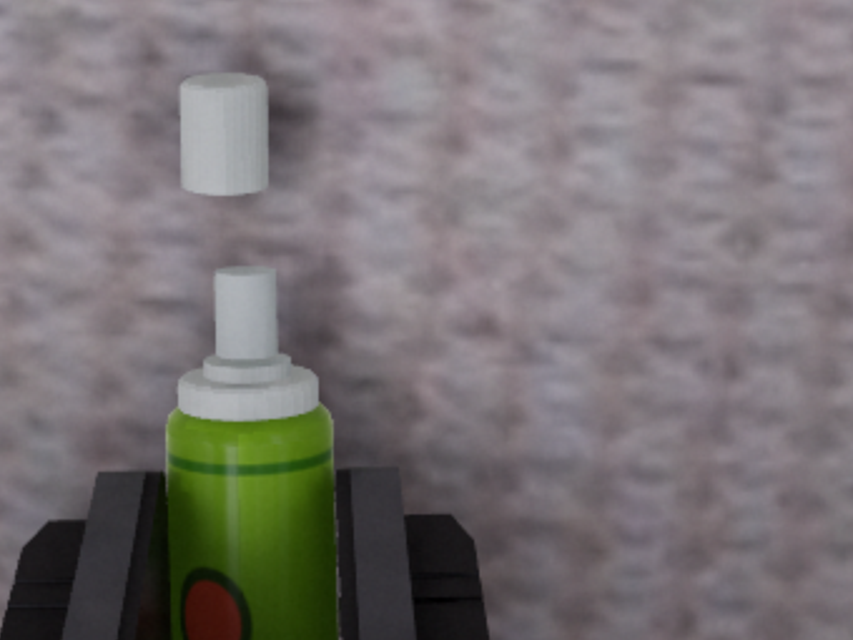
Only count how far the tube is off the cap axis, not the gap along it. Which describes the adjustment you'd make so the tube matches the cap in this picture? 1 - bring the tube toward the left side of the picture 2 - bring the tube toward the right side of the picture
1
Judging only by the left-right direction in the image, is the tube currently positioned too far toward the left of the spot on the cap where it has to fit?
No
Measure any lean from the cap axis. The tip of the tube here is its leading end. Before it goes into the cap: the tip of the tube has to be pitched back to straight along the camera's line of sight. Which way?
Toward the lens
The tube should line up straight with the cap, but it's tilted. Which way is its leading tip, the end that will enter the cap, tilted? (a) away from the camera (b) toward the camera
a
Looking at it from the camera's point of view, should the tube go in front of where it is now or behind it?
behind
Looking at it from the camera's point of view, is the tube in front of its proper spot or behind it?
front
